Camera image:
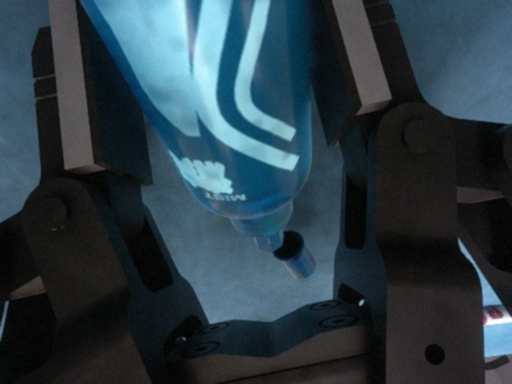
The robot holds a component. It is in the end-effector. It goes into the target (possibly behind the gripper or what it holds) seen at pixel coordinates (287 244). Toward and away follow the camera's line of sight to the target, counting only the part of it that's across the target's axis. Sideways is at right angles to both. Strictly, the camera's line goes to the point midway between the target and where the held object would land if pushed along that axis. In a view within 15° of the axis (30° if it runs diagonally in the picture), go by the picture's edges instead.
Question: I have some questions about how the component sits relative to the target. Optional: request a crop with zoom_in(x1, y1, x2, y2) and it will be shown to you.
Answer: zoom_in(190, 180, 330, 320)
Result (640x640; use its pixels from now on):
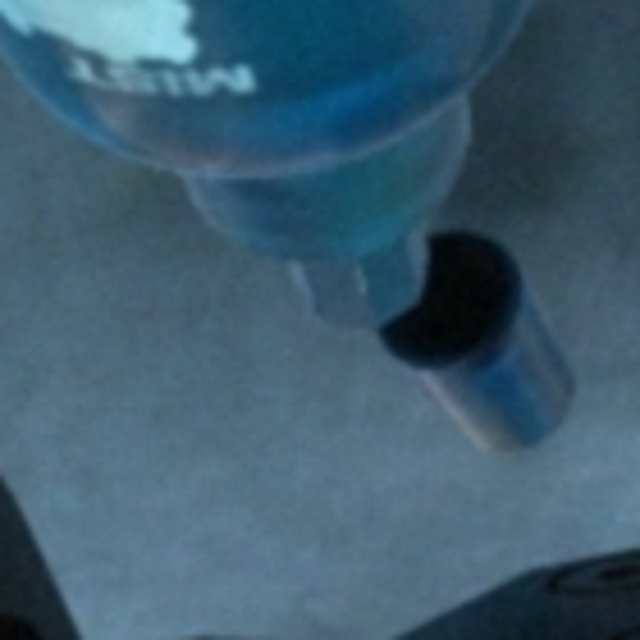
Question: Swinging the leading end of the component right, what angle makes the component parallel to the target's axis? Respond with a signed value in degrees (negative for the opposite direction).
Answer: +11
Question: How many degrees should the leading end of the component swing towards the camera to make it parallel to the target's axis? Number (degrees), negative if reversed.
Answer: +10
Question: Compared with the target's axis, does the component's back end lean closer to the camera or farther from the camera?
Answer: Closer
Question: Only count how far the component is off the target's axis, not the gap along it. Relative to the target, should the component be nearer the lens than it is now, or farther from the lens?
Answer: Farther
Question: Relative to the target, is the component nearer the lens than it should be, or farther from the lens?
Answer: Nearer
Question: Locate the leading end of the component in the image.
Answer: (362, 269)
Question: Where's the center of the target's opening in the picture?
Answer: (444, 294)
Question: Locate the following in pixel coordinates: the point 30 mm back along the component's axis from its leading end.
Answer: (313, 97)
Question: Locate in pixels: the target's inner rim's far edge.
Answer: (411, 251)
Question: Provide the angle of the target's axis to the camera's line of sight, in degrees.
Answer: 35 degrees
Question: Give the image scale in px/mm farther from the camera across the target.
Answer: 7.4
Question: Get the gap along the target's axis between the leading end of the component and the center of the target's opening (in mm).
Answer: 20 mm
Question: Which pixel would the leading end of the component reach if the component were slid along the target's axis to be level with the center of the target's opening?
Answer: (432, 360)
